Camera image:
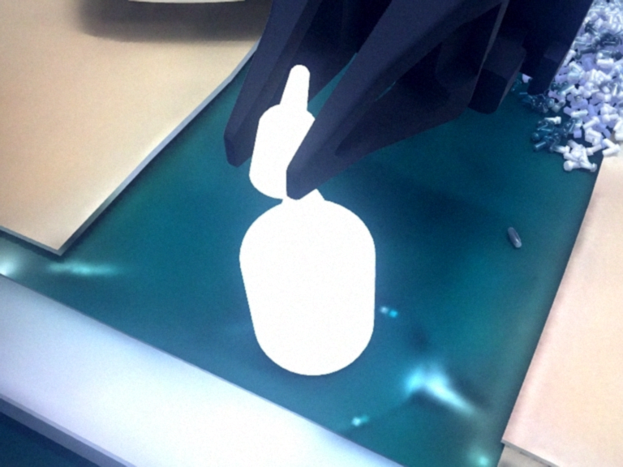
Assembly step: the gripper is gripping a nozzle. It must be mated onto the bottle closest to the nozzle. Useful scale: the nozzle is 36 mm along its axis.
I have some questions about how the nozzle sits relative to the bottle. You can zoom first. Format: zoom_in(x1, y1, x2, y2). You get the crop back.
zoom_in(140, 70, 390, 320)
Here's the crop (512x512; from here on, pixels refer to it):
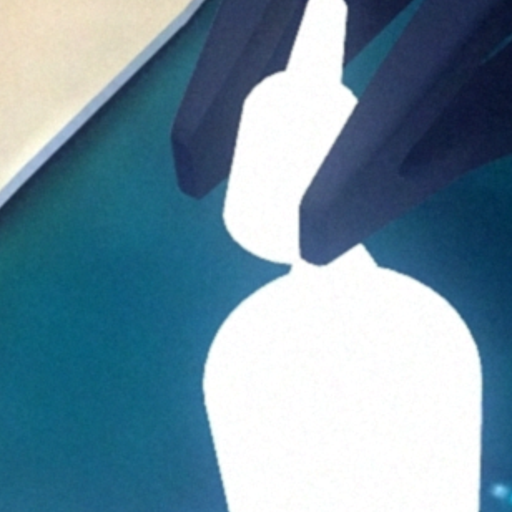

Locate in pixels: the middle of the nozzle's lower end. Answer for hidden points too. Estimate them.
(284, 220)

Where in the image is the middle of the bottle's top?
(333, 269)

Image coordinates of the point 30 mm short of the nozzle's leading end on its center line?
(324, 45)

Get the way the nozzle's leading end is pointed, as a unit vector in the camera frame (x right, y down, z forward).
[-0.19, 0.67, 0.72]

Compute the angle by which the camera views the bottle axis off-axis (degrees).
40 degrees

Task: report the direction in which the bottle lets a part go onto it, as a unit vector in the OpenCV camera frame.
[0.04, 0.61, 0.79]

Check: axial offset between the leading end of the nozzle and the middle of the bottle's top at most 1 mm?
no

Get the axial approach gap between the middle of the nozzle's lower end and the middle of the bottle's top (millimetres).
18 mm

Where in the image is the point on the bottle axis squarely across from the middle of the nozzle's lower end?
(326, 185)

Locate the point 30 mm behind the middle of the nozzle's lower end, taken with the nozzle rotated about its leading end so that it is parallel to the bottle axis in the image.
(265, 55)

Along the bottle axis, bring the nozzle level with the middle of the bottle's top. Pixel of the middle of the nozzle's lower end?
(294, 303)

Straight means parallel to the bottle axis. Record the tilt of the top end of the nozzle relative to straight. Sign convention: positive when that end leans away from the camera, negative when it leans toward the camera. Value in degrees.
4°

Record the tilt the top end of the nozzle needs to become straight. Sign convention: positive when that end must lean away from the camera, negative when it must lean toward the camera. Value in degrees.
-4°

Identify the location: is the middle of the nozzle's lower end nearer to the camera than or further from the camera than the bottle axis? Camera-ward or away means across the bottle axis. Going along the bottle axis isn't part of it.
nearer

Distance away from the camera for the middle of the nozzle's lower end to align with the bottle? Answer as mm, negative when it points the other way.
6

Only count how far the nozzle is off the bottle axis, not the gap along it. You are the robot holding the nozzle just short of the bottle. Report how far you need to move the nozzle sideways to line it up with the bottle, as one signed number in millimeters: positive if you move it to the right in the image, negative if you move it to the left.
+6 mm

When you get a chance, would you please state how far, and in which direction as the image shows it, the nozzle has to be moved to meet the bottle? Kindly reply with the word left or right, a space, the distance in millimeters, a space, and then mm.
right 6 mm

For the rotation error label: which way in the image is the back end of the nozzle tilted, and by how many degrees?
Right, 14°

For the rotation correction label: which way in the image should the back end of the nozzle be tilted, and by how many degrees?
Left, 14°
